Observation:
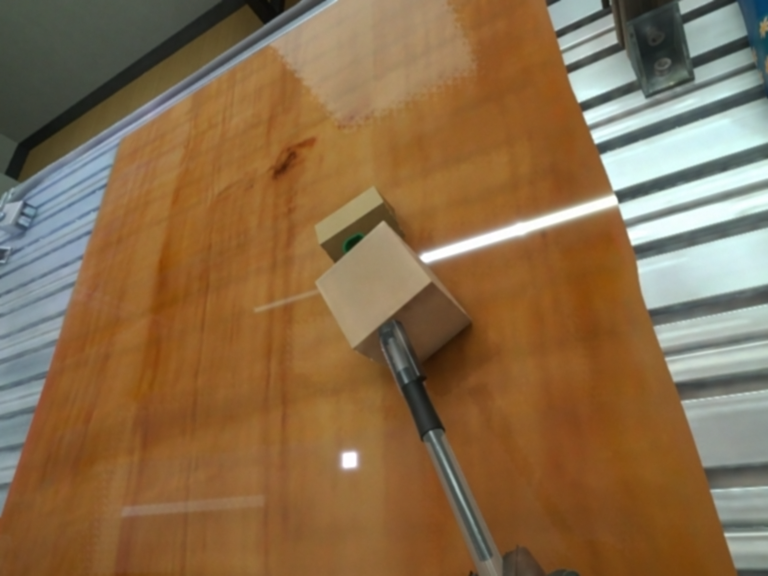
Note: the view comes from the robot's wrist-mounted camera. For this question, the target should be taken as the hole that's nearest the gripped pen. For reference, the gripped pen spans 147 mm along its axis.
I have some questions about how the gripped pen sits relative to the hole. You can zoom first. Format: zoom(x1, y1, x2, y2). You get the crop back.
zoom(240, 210, 510, 480)
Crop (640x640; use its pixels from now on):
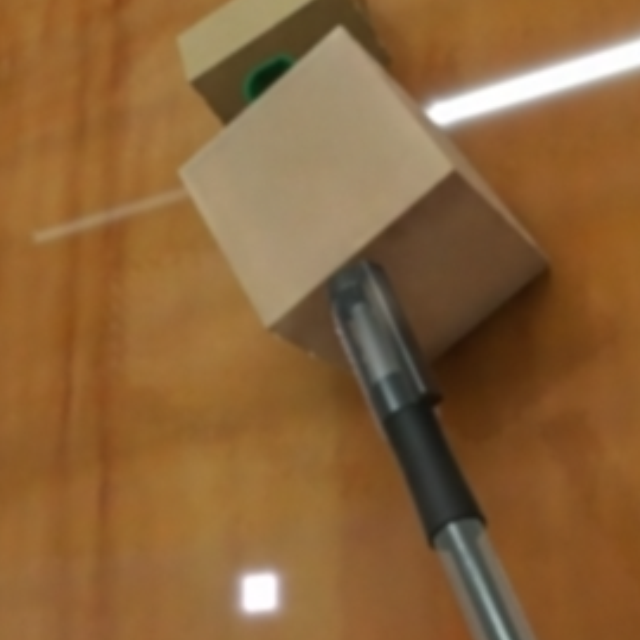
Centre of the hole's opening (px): x=274, y=84
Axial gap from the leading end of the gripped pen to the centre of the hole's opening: 101.6 mm
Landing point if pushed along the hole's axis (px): x=275, y=85
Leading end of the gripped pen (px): x=352, y=278
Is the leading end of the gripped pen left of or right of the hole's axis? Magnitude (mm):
Right, 0.1 mm
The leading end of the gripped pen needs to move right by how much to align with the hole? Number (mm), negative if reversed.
-0.1
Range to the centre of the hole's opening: 33.8 cm
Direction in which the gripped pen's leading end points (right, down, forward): [-0.30, -0.63, 0.72]
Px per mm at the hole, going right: 3.3
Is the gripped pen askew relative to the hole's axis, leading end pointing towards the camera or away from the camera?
Towards
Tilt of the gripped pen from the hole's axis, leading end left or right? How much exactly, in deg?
Left, 2°
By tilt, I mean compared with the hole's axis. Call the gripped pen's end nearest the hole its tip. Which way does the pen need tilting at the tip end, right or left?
Right
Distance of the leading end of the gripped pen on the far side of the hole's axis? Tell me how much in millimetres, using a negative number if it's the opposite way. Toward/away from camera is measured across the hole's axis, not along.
0.4
